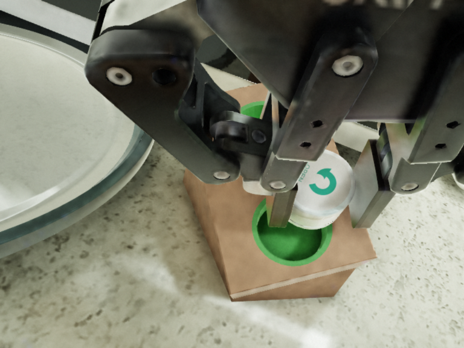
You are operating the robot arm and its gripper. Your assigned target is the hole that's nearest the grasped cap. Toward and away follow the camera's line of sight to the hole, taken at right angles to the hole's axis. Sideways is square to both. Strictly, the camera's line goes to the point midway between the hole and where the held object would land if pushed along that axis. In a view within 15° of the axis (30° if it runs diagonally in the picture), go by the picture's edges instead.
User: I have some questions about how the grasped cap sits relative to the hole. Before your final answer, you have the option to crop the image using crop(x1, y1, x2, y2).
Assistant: crop(170, 60, 390, 280)
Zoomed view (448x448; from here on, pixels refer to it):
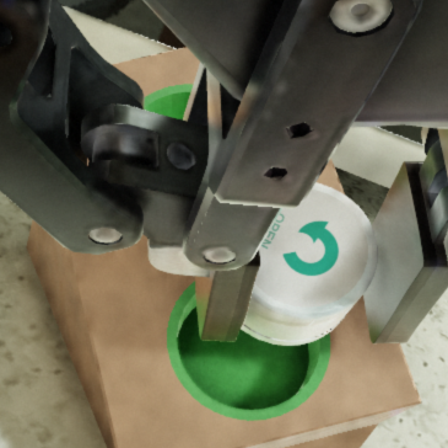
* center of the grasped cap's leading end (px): (283, 280)
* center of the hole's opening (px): (248, 339)
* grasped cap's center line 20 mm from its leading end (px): (299, 250)
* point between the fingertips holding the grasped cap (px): (297, 299)
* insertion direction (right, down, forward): [0.04, 0.35, 0.94]
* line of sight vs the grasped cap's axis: 20 degrees
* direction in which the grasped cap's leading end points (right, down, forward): [0.02, 0.36, 0.93]

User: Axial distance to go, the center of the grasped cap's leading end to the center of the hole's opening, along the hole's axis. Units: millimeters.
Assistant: Can't tell exactly when looking along the axis: roughly 0 to 17 mm. A look from the side would help.
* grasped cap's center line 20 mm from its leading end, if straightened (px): (298, 250)
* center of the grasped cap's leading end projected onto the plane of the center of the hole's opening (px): (279, 287)

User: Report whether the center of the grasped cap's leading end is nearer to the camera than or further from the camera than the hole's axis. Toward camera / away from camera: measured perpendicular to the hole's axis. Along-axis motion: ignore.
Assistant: further

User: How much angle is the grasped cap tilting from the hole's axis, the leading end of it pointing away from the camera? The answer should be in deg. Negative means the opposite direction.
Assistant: -1
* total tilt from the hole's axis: 1 degree
